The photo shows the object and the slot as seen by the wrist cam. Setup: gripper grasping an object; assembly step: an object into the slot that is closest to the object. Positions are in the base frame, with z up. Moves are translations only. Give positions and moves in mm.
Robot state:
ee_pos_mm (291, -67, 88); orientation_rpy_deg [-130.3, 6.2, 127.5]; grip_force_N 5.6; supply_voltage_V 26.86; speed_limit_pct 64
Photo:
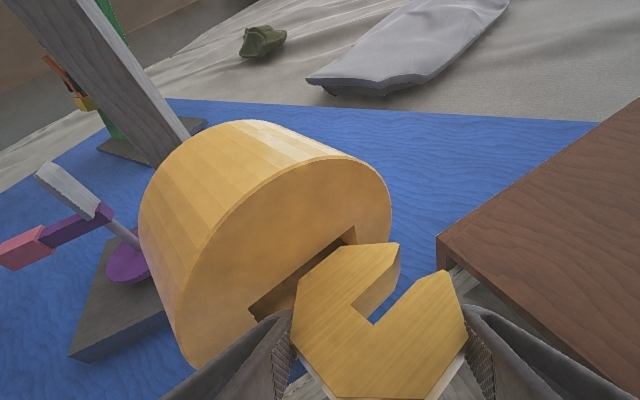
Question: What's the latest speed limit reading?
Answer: 64%
